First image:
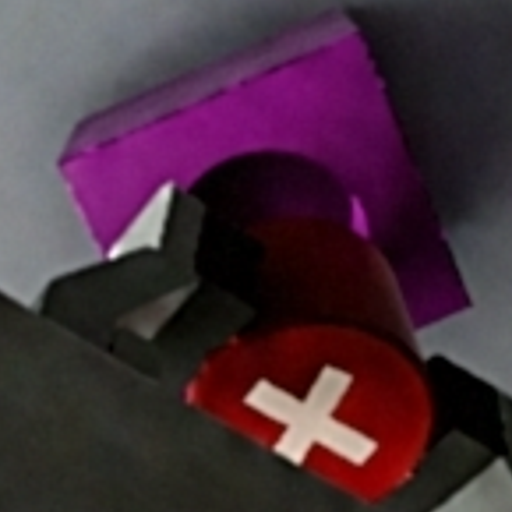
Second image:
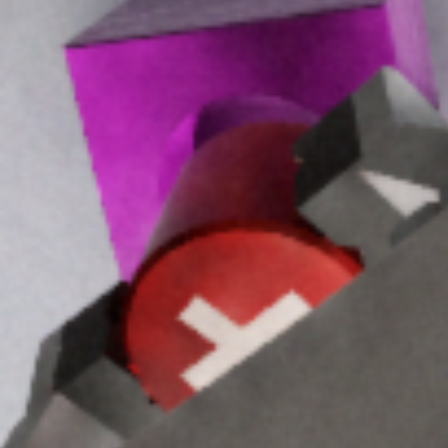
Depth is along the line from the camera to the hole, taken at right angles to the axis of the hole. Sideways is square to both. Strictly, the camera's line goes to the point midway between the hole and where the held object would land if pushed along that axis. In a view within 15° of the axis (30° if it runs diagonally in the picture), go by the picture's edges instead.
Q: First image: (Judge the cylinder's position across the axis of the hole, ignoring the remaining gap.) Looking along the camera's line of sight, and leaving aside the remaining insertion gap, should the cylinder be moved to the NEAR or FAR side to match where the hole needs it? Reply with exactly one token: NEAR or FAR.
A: NEAR
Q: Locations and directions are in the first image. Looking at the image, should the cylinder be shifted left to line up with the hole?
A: Yes
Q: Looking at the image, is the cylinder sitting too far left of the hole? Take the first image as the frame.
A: No
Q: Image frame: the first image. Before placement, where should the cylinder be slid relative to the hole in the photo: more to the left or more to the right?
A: It should be slid more to the left.
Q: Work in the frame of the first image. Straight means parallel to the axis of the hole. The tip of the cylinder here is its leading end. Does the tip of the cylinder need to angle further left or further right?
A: Further left
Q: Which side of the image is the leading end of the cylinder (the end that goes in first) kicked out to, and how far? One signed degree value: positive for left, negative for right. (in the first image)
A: -1.6°
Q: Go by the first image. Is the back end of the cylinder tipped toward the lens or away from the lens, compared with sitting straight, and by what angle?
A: Away from the lens, 6.8°
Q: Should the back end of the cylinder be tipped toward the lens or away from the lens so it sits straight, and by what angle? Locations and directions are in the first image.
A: Toward the lens, 6.8°
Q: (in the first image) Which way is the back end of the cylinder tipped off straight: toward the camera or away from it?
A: The back end is tipped away from the camera.
